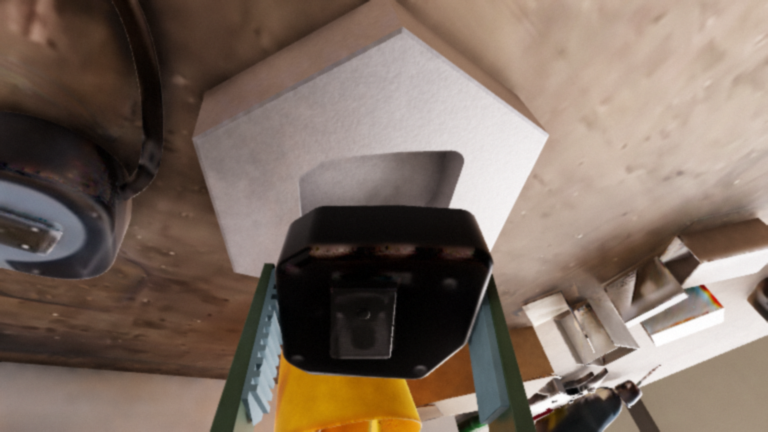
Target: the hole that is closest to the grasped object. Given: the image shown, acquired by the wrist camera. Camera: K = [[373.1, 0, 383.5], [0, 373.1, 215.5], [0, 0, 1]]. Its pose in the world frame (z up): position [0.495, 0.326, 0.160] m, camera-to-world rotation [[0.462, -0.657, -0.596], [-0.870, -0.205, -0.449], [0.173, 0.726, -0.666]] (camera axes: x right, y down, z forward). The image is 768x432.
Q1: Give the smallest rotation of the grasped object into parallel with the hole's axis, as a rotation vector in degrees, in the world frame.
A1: [14, -8, 0]
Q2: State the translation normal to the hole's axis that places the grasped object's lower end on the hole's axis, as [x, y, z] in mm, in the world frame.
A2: [3.0, -5.2, 0.0]
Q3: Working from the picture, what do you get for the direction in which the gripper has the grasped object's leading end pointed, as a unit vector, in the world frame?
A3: [-0.14, -0.25, -0.96]
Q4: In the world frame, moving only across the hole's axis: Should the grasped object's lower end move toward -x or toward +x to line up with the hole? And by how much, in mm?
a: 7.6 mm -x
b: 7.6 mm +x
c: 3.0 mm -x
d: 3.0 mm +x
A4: d
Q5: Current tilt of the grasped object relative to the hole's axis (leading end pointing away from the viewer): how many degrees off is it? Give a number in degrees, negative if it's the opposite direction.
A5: 14.9
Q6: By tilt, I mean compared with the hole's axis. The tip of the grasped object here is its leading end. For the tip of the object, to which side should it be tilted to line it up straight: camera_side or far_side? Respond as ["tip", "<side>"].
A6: ["tip", "camera_side"]
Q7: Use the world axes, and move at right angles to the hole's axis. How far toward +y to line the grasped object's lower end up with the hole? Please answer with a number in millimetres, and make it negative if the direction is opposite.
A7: -5.2
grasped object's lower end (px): (377, 270)
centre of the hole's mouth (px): (377, 210)
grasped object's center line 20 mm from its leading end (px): (377, 306)
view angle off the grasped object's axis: 42.0°
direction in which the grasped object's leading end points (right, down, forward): [-0.01, -0.55, 0.83]
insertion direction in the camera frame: [-0.17, -0.73, 0.67]
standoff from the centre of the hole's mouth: 34.9 mm
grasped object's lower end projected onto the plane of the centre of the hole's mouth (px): (365, 212)
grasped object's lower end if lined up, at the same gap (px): (390, 268)
